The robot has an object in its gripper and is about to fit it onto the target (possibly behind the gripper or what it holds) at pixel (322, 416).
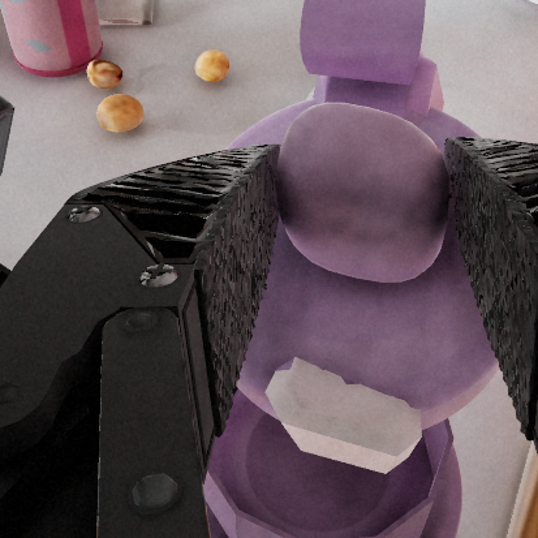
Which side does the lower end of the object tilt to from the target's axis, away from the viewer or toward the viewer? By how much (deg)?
Away, 19°
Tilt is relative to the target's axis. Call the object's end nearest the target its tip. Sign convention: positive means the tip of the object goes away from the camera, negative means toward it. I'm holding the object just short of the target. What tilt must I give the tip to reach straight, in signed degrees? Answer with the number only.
-19
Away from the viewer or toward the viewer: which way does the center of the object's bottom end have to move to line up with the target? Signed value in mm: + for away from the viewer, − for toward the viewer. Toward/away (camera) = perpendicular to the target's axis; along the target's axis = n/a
-13.8
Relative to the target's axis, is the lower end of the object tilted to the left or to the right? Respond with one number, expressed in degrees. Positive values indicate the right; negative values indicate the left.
+5
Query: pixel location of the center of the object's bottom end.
(355, 277)
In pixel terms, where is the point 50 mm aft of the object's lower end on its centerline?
(348, 182)
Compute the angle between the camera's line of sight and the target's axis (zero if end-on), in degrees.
30°
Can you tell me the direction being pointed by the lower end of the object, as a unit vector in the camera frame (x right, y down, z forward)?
[0.13, 0.46, 0.88]
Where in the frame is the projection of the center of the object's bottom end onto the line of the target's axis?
(333, 318)
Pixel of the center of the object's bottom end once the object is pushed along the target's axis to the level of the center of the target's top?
(342, 377)
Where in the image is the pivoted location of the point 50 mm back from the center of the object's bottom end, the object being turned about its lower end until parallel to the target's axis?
(377, 120)
